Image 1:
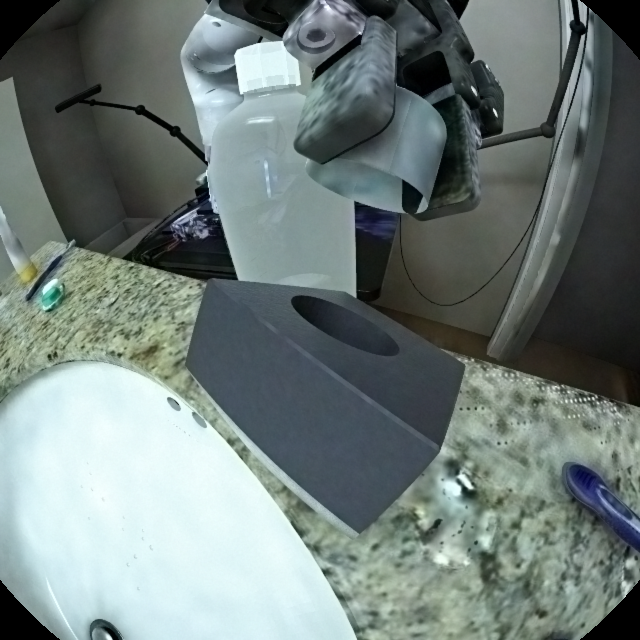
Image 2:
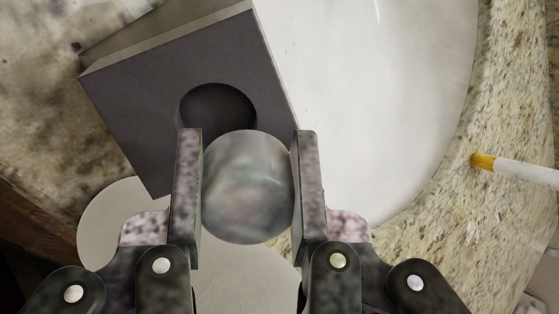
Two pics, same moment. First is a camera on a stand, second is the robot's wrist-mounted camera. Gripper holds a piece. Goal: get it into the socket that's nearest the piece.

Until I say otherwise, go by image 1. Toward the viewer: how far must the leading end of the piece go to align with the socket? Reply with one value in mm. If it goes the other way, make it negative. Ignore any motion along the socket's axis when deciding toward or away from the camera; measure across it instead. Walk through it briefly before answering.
Image 1: leading end at (365, 188), socket at (346, 322)
Image 2: leading end at (246, 167), socket at (216, 122)
Let g be the gap along the axis, d the offset away from image 1's camera, and s the offset to the right in image 1
s ≈ -10.3 mm
In image 1 it looks 31.0 mm out along the axis: 0.97 g + 0.26 d + 0.02 s = 31.0
In image 2 it looks 13.5 mm out along the axis: 0.4 g + 0.78 d - 0.48 s = 13.5
Solving: g = 33.9 mm, d = -6.4 mm
Answer: -6.4
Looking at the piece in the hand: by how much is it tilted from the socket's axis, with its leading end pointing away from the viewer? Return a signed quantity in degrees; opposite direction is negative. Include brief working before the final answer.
If it were straight, the piece would be seen about 101° from end-on
It's seen about 108° from end-on
Its back end leans 108 - 101 = 7° away from the viewer, so its leading end points toward the viewer
Answer: -7
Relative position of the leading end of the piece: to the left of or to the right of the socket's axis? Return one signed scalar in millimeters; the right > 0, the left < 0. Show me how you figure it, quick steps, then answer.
Leading end at (365, 188), socket at (346, 322)
Gap along the axis ≈ 34.0 mm
Pushed straight in, it lands at (308, 312)
Its miss has a component of 38.9 px to the left
Scale that way ≈ 3.77 px/mm
Offset = 38.9 / 3.77 = 10.3 mm
Answer: -10.3
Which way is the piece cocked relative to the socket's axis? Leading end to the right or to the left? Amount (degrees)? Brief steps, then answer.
Leading end at (365, 188)
10 mm back along its center line: (377, 153)
If it were straight, that would be at (381, 153)
The difference has a component of 4.5 px to the left
At about 4.09 px/mm, that's 4.5 / 4.09 = 1.1 mm
Its back end leans asin(1.1 / 10) = 6° that way, so its leading end points to the right
Answer: right, 6°
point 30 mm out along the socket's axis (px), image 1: (394, 223)
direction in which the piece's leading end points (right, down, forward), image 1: [-0.32, 0.93, 0.18]
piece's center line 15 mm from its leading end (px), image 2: (247, 197)
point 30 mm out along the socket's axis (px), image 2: (211, 157)
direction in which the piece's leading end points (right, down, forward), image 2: [-0.07, -0.60, 0.80]
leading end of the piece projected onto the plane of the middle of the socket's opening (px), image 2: (246, 126)
